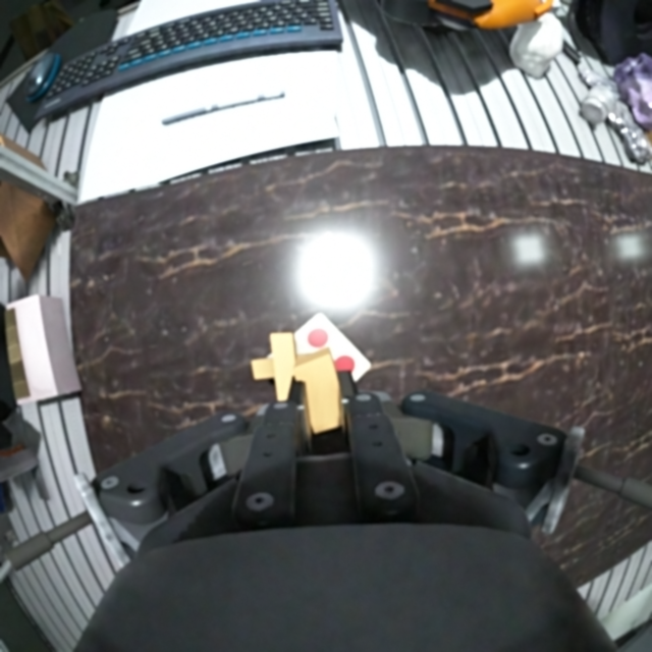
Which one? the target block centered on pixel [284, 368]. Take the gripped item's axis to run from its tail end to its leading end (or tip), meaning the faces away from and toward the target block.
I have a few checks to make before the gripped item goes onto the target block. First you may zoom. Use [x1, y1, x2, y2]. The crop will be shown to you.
[220, 280, 410, 470]
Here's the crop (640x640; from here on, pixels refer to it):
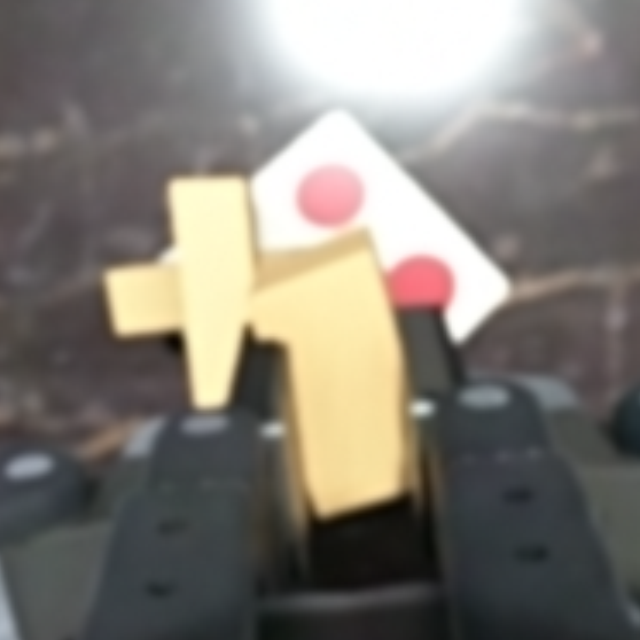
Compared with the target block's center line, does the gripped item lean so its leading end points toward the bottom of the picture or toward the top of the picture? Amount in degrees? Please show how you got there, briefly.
Leading end at [345, 349]
10 mm back along its center line: [344, 377]
If it were straight, that would be at [344, 360]
The difference has a component of 16.8 px toward the bottom of the picture
At about 7.06 px/mm, that's 16.8 / 7.06 = 2.4 mm
Its tail end leans asin(2.4 / 10) = 14° that way, so its leading end points toward the top of the picture
Answer: 14° up
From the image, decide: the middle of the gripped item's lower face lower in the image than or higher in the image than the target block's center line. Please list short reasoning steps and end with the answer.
Leading end at [345, 349], target block at [219, 297]
Gap along the axis ≈ 31.1 mm
Pushed straight on, it lands at [348, 322]
Its miss has a component of 24.7 px toward the bottom of the picture
Scale that way ≈ 5.65 px/mm
Offset = 24.7 / 5.65 = 4.4 mm
Answer: Lower
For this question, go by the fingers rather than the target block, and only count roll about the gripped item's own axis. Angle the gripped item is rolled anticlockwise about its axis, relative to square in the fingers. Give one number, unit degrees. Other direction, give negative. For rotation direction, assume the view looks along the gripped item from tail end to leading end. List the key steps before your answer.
Across its leading end, its midline runs from [287, 364] to [404, 334]
Square in the fingers, that would run from [285, 354] to [406, 344]
So it's rolled about 10° anticlockwise
Answer: +10
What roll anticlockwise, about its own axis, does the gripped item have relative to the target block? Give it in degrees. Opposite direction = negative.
+10
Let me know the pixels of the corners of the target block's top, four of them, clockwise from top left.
[170, 183], [243, 175], [269, 409], [196, 415]
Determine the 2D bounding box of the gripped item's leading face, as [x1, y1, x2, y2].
[255, 221, 429, 466]
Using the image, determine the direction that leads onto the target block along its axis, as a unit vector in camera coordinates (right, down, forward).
[0.01, 0.02, 1.00]
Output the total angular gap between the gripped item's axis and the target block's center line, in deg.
14
